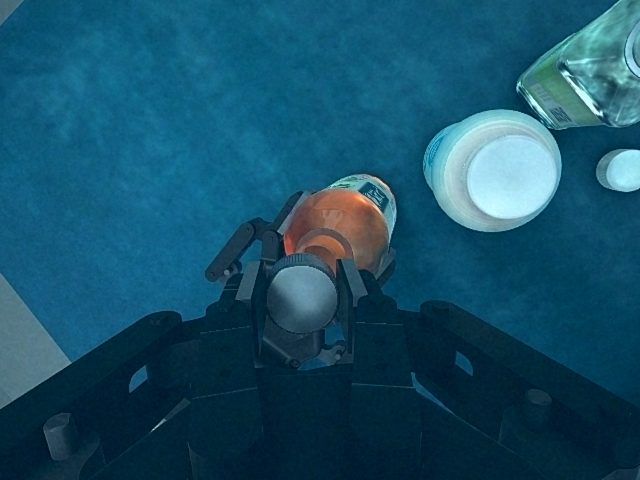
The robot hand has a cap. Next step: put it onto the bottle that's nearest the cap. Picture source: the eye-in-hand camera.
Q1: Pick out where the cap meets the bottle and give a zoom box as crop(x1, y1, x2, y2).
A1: crop(260, 210, 380, 330)
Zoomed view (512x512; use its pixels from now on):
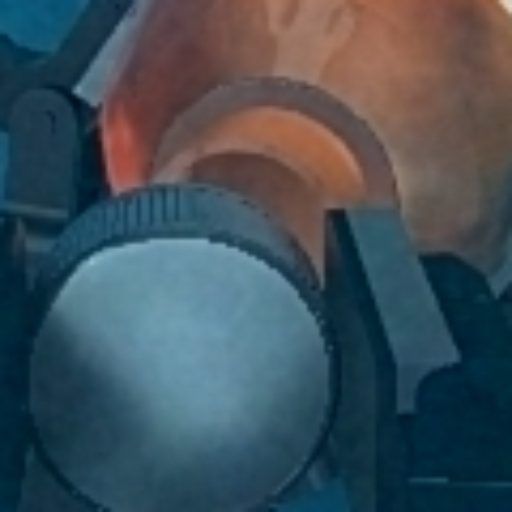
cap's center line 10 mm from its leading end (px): (178, 358)
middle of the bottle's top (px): (240, 243)
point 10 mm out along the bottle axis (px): (220, 269)
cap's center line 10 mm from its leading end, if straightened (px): (150, 362)
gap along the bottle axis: 29.2 mm
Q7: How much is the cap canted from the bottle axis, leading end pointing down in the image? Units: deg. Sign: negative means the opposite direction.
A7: 3
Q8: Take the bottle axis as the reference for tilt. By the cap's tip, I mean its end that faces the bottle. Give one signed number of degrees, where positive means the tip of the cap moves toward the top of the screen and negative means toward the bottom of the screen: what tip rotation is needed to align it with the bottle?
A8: 3
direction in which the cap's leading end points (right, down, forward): [-0.06, -0.19, 0.98]
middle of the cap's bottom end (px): (177, 327)
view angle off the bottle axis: 21 degrees
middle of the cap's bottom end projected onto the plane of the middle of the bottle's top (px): (241, 242)
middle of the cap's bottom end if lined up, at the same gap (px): (176, 327)
